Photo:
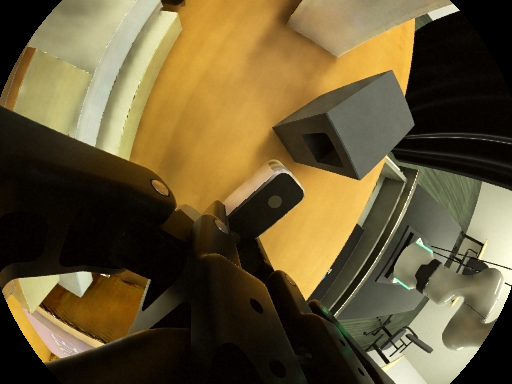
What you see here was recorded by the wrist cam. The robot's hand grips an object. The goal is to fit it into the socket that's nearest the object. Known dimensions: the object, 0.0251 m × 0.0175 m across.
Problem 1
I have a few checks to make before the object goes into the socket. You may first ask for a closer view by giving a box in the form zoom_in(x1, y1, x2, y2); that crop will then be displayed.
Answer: zoom_in(180, 70, 370, 260)
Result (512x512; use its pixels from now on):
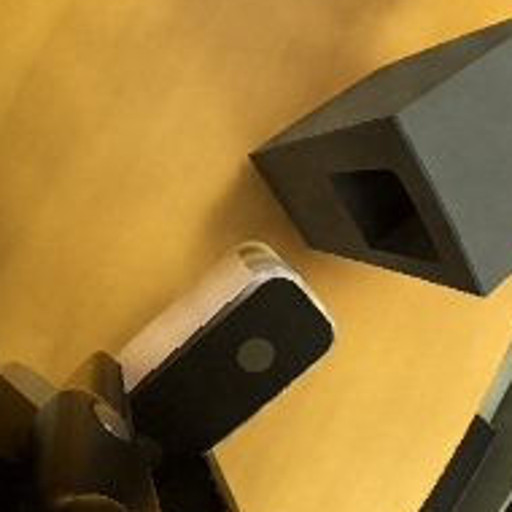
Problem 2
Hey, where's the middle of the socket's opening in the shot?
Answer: (380, 214)
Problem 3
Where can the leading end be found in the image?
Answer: (298, 277)
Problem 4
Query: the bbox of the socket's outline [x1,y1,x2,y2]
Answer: [324, 168, 445, 266]
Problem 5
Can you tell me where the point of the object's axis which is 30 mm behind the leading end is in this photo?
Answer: (170, 390)
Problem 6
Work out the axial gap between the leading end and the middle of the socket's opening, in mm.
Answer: 20.2 mm
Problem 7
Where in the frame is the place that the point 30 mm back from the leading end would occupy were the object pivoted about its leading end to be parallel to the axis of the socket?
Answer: (157, 385)
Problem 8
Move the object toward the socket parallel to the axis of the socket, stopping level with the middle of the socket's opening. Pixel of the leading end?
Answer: (384, 211)
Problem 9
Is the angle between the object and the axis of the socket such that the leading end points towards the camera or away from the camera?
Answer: towards
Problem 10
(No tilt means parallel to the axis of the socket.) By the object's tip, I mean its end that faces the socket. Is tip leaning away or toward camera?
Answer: toward
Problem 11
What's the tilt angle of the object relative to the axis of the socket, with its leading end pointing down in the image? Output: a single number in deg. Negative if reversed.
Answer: -4
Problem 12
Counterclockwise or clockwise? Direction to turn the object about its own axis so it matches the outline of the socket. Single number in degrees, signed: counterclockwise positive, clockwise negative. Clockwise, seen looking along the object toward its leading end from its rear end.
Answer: 0
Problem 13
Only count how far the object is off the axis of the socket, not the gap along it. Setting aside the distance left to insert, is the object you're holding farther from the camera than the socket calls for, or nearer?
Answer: Nearer
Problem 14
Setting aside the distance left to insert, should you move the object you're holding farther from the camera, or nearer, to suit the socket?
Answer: Farther
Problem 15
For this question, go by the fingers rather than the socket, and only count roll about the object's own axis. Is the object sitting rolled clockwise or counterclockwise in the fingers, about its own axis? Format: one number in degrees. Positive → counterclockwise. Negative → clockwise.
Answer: 0
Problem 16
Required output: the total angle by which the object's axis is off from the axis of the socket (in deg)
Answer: 11°
